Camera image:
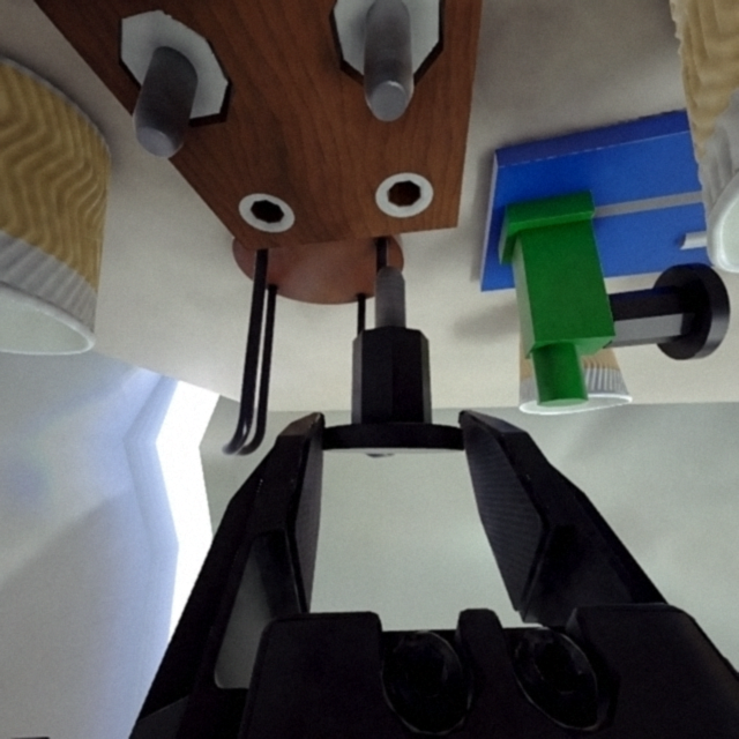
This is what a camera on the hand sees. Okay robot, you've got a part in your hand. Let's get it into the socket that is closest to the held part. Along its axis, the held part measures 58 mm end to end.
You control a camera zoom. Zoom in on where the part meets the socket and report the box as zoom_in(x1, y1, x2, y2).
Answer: zoom_in(250, 160, 540, 450)
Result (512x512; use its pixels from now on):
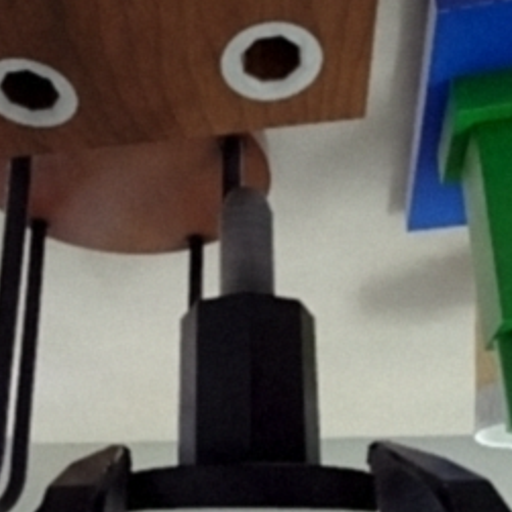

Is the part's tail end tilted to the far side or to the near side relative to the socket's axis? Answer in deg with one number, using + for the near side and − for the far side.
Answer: -1

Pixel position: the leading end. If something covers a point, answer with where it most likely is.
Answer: (245, 196)

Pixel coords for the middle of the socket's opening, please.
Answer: (271, 64)

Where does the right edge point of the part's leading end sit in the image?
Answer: (267, 195)

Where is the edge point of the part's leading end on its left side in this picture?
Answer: (223, 197)

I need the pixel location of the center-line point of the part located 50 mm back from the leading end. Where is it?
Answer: (249, 464)

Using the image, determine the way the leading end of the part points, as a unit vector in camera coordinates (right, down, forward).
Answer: [0.01, -0.96, 0.27]

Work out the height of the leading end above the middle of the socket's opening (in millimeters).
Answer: 30.2 mm

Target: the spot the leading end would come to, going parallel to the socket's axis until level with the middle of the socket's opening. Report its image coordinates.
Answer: (243, 64)

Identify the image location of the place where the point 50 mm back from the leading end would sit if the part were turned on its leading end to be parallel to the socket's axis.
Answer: (250, 464)
